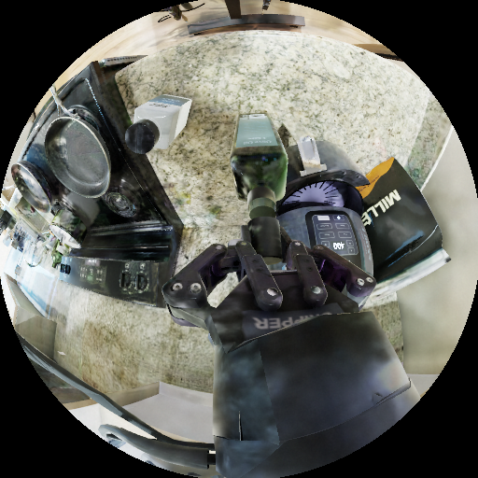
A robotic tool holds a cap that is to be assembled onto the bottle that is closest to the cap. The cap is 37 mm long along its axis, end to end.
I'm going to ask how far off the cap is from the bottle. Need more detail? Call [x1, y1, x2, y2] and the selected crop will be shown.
[220, 180, 320, 280]
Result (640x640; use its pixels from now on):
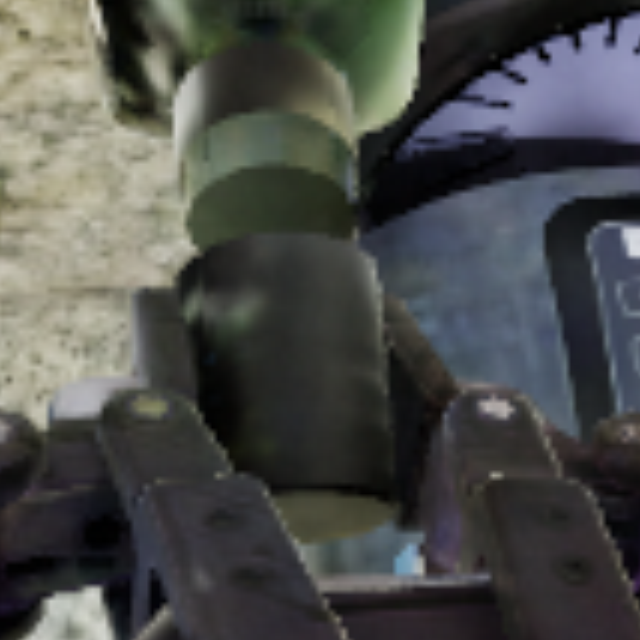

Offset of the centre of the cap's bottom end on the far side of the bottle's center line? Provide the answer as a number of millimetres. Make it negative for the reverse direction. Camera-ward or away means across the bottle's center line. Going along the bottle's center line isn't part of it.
-1.6

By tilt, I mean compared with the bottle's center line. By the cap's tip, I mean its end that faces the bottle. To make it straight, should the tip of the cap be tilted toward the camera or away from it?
The tip should be tilted 11° away from the camera.

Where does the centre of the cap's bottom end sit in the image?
(276, 282)

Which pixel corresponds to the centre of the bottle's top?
(271, 223)

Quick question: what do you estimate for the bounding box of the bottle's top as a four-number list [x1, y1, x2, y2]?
[185, 163, 356, 277]

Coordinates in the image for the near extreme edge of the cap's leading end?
(273, 232)

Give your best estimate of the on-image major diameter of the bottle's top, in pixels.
171

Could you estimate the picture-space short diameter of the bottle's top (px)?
113

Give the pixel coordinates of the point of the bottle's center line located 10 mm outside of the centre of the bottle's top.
(274, 272)

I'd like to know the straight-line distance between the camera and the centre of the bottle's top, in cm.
17.3 cm

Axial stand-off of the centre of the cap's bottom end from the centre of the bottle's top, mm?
13.3 mm

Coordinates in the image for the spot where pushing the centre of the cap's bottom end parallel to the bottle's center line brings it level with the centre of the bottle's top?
(271, 216)
